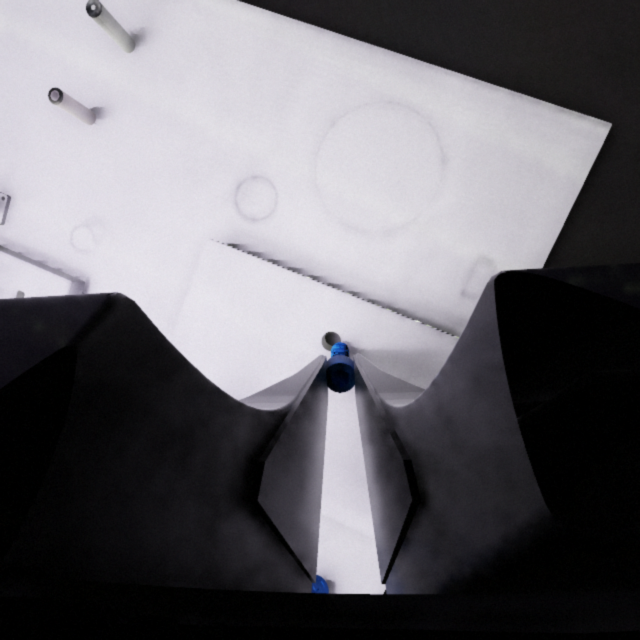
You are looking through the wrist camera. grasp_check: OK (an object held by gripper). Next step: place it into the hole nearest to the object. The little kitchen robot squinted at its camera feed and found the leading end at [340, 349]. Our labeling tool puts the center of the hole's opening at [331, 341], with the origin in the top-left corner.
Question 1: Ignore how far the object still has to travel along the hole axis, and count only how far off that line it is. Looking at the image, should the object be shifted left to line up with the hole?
Yes
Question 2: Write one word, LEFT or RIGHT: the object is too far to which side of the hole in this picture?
RIGHT
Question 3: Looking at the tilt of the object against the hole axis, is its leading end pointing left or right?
left
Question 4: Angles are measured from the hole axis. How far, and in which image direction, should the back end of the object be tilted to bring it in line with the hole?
3.3° to the left
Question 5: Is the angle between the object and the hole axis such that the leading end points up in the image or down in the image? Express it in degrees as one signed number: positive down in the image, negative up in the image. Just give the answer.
-11.6
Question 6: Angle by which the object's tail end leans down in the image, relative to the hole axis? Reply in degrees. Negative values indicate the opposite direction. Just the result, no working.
11.6
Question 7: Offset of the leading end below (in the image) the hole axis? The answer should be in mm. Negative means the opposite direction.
4
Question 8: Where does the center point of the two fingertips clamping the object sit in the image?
[338, 362]
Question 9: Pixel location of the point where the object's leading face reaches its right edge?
[348, 349]
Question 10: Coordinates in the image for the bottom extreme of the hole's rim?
[331, 351]
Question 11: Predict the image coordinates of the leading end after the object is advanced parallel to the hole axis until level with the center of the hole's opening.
[340, 349]
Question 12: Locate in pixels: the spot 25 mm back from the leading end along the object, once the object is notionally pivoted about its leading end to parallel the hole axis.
[336, 361]
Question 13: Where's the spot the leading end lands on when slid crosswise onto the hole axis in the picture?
[331, 342]
